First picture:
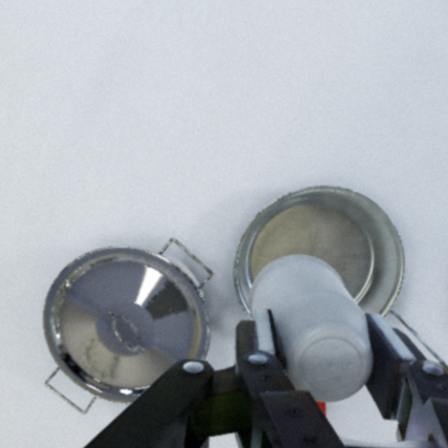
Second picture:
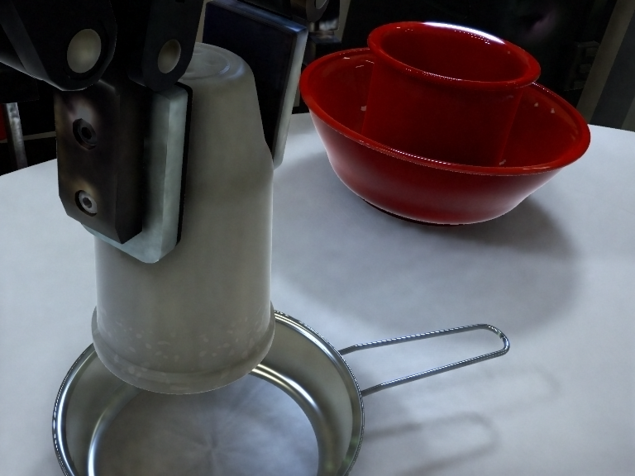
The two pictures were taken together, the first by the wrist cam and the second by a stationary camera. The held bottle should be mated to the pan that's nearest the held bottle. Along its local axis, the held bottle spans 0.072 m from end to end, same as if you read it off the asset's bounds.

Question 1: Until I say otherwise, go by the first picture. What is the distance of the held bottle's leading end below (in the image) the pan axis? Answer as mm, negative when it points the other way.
2.4
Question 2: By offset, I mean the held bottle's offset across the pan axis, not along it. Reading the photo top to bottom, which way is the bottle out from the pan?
Toward the bottom
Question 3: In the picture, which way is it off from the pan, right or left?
left
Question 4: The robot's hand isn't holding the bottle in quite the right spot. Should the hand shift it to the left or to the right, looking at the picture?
It should shift it to the right.
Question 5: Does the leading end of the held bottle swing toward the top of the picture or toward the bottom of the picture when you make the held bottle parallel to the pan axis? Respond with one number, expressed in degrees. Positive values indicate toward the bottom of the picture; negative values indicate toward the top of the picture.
-0.9
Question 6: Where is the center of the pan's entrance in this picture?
x=318, y=272
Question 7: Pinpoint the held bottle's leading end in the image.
x=296, y=301
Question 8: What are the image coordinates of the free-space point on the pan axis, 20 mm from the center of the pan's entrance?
x=325, y=281
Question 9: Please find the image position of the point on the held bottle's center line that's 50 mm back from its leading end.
x=317, y=340
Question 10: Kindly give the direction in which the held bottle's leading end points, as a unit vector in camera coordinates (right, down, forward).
[0.06, -0.24, 0.97]
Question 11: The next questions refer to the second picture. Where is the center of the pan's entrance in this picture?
x=214, y=399
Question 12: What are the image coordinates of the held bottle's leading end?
x=185, y=328
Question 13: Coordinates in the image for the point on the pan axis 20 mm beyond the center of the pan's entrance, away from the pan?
x=216, y=356
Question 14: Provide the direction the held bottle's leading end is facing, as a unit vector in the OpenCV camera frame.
[-0.11, 0.81, 0.57]
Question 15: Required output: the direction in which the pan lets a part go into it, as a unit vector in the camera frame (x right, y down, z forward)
[-0.12, 0.81, 0.57]
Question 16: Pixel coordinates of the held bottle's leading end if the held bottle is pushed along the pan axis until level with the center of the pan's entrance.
x=184, y=446
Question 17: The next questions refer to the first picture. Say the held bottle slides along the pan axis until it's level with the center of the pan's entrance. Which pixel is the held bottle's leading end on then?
x=283, y=275
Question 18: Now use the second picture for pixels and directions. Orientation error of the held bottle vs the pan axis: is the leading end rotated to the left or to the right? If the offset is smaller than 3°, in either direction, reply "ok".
ok
